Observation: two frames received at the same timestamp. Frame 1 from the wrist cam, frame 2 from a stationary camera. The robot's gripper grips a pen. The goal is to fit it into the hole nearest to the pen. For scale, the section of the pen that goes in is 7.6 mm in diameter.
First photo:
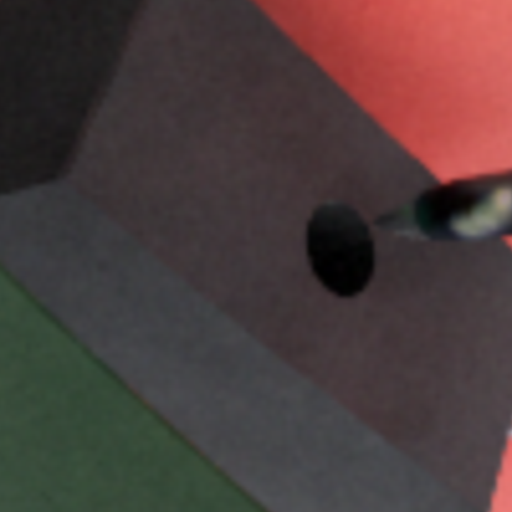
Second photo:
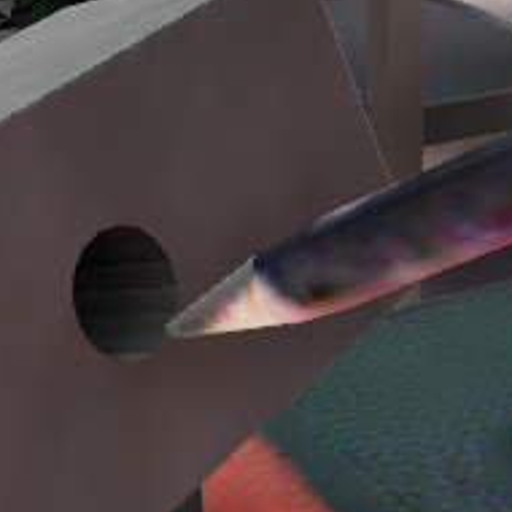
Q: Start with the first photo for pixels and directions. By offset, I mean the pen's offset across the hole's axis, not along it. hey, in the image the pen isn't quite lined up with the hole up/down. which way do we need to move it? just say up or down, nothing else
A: down

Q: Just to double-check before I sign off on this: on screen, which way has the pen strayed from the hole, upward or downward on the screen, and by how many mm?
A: Upward, 2.2 mm

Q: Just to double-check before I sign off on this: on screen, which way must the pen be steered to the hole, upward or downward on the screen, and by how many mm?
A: Downward, 2.2 mm

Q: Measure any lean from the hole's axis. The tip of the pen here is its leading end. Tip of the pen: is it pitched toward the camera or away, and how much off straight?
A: Away, 15°

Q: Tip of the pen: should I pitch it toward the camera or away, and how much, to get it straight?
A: Toward, 15°

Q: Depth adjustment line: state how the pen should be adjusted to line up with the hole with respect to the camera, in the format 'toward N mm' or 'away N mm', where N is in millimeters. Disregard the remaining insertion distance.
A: toward 3.2 mm

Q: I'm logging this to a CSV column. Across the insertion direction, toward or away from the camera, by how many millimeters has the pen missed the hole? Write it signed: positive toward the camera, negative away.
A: -3.2

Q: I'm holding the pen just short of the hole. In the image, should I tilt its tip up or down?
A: Down
